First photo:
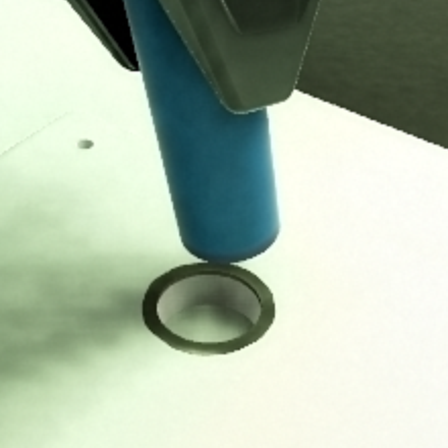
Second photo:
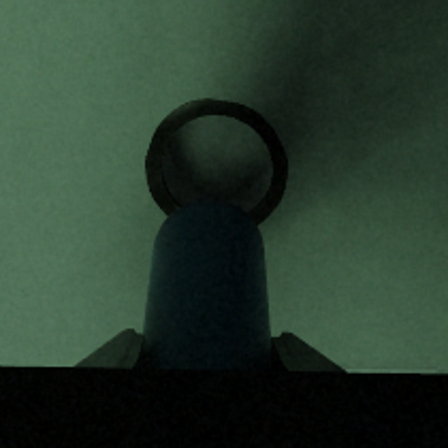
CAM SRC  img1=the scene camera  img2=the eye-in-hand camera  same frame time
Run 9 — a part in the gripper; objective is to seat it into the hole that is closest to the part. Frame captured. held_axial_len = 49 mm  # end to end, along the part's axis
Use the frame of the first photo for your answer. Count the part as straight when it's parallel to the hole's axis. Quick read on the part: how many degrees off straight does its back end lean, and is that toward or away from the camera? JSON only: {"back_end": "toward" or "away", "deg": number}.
{"back_end": "toward", "deg": 3}
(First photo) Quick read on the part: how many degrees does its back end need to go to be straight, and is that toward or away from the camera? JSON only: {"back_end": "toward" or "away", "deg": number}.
{"back_end": "away", "deg": 3}
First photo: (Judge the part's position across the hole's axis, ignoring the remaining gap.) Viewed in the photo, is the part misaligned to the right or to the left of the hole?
Right
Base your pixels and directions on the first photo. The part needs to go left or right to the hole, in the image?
Left
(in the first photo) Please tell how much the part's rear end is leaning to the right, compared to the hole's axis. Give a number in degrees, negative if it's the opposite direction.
-9
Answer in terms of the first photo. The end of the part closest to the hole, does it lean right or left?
It leans right.
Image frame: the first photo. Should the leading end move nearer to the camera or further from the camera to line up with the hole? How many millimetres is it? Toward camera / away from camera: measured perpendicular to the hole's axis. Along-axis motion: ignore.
nearer, 4.3 mm
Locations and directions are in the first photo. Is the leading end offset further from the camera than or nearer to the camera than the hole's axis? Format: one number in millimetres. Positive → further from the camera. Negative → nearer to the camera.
4.3
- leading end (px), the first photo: [230, 230]
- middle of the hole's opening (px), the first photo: [209, 305]
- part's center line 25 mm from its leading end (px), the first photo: [206, 94]
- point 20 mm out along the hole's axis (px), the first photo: [209, 208]
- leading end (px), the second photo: [208, 254]
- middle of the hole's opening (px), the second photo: [216, 169]
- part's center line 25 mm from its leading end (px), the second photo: [206, 358]
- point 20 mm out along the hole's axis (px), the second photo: [202, 251]
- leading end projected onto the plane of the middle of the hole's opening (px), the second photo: [216, 203]
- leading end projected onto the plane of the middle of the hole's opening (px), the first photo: [229, 288]
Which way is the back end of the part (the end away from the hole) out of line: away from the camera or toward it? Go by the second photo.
Toward it
